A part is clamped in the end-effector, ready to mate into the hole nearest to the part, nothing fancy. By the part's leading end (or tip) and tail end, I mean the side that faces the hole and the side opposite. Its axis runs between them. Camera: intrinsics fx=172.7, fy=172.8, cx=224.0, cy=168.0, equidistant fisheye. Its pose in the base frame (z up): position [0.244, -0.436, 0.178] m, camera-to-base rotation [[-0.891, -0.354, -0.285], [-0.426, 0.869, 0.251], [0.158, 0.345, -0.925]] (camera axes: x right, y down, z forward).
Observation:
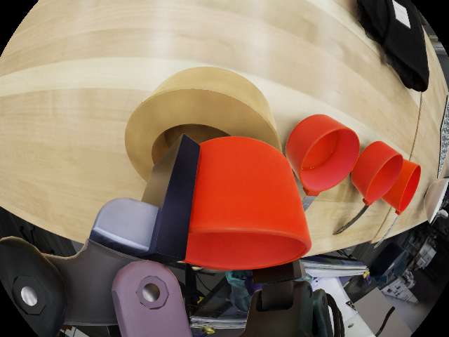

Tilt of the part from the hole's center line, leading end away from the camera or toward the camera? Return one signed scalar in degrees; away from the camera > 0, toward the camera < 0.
0
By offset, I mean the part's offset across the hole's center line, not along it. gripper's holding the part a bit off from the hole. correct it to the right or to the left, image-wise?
to the left
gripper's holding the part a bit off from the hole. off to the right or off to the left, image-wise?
to the right
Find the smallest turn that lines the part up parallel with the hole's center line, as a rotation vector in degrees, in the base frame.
[-1, 1, -1]
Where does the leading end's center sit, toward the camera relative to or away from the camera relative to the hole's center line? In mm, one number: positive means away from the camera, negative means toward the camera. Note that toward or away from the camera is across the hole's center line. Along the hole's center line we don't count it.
-8.2
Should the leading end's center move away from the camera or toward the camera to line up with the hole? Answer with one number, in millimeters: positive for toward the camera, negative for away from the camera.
-8.2
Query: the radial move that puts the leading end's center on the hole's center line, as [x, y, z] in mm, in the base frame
[14.4, 11.6, -6.8]
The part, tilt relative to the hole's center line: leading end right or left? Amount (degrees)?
left, 1°
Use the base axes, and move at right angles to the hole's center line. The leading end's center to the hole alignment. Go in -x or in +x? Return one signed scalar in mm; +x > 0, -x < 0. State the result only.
+14.4
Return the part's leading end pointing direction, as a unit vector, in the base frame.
[0.02, -0.49, -0.87]
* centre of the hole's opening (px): (198, 166)
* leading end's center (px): (234, 178)
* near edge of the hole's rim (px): (201, 124)
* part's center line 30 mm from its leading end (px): (232, 243)
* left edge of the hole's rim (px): (152, 158)
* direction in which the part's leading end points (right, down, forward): [0.05, -0.74, 0.67]
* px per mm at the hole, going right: 1.9
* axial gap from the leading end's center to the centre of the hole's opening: 11.6 mm
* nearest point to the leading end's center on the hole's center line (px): (194, 183)
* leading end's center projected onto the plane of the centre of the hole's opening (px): (235, 160)
